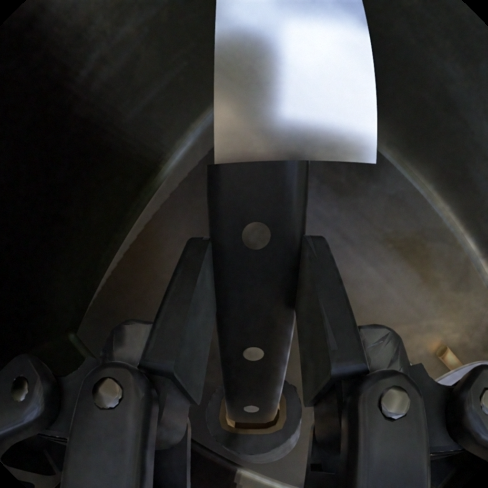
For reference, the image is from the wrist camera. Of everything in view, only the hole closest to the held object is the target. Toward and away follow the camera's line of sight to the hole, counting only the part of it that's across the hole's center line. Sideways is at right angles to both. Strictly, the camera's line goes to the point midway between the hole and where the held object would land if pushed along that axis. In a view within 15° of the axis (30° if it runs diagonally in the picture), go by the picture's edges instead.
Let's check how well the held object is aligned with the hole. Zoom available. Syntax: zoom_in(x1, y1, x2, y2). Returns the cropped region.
zoom_in(120, 278, 330, 488)
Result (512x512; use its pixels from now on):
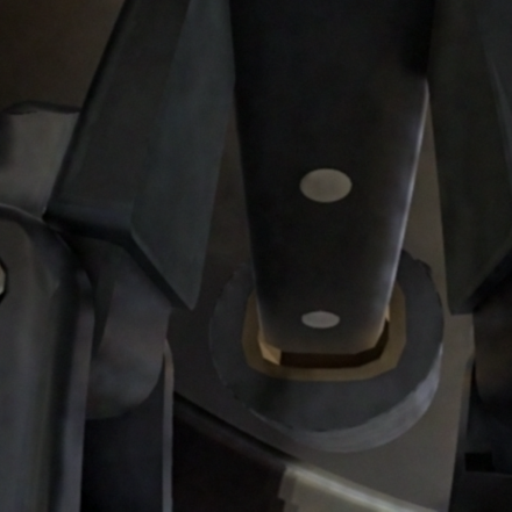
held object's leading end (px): (321, 315)
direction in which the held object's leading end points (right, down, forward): [0.02, 0.93, 0.35]
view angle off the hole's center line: 22°
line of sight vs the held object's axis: 28°
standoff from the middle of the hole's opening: 4.2 mm
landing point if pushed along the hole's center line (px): (324, 321)

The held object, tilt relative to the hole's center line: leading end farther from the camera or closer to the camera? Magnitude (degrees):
closer, 3°

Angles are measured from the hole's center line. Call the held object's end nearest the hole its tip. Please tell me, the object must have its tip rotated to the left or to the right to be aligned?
To the right.

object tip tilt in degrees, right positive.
-11
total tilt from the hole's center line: 11°
